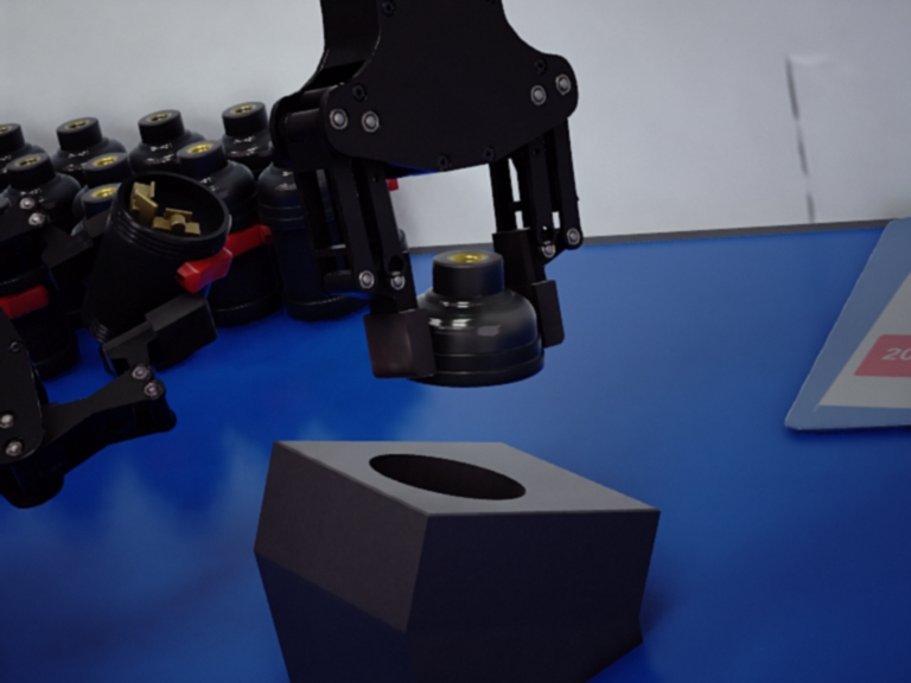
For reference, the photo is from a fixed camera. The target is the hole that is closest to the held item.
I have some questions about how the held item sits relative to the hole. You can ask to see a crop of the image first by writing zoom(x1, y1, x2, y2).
zoom(210, 190, 560, 540)
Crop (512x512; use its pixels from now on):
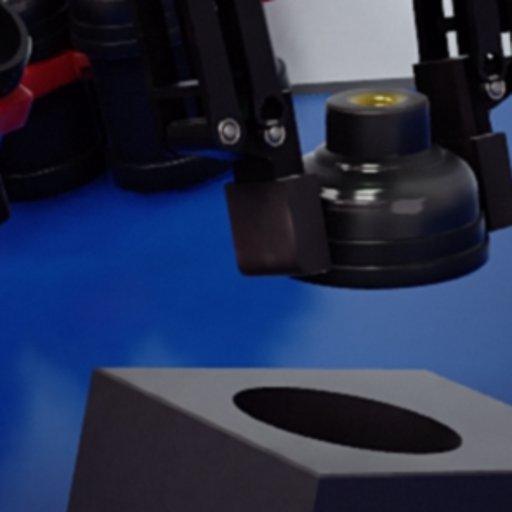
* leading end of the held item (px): x=380, y=260
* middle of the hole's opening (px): x=347, y=419
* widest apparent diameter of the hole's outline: 233 px
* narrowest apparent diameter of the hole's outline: 51 px
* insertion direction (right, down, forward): [-0.19, 0.97, 0.16]
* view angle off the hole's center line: 77.4°
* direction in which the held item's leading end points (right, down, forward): [0.02, 0.97, 0.26]
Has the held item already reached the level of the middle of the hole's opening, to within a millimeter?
no
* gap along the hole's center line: 31 mm
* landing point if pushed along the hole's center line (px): x=349, y=419
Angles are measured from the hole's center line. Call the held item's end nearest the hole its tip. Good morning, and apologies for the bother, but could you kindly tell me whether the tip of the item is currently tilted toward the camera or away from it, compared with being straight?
Away
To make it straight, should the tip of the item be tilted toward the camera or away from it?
The tip should be tilted 6.2° toward the camera.
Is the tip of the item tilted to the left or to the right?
The tip is tilted to the right.
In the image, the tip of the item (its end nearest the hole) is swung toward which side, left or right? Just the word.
right
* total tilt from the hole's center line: 13.3°
